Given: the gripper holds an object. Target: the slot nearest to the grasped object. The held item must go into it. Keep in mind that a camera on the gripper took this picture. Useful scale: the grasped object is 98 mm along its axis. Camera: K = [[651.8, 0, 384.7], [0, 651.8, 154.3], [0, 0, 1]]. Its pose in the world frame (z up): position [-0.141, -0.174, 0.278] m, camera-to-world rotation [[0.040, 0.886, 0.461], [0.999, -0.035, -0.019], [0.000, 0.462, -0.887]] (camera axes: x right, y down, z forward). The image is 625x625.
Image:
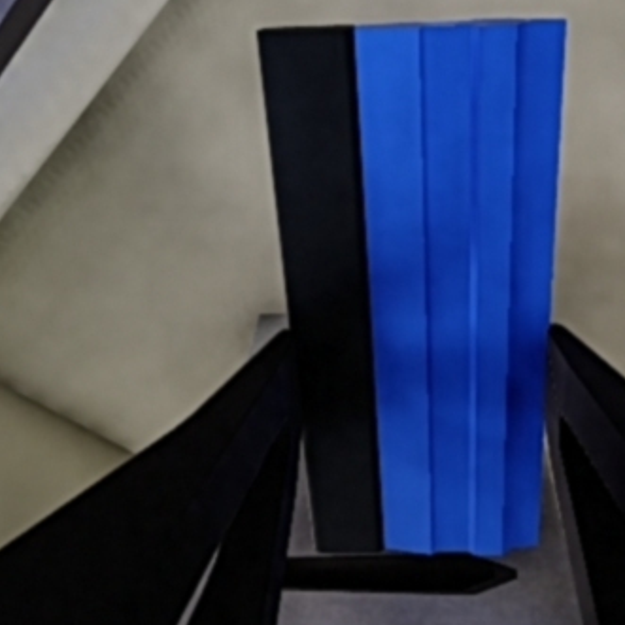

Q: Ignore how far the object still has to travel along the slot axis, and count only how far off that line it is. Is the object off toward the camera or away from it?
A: toward
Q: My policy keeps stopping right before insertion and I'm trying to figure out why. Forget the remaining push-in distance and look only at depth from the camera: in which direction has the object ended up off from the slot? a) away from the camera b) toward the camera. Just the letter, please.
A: b
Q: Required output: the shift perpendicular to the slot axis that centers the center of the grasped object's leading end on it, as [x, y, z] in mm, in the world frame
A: [0.0, -7.9, -0.9]
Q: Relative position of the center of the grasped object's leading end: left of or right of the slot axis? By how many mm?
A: right, 8 mm
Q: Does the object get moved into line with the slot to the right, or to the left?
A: left
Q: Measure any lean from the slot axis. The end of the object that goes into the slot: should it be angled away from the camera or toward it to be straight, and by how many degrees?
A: Away from the camera, 7°
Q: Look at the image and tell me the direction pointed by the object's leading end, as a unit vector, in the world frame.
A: [0.99, 0.00, 0.12]
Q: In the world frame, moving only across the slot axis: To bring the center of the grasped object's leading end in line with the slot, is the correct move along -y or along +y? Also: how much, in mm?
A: -y, 8 mm
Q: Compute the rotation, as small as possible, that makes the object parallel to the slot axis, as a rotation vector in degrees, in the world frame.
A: [0, 7, 0]
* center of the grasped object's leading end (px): (424, 542)
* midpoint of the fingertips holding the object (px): (420, 354)
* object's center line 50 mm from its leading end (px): (418, 320)
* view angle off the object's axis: 39°
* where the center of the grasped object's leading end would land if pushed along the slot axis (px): (425, 577)
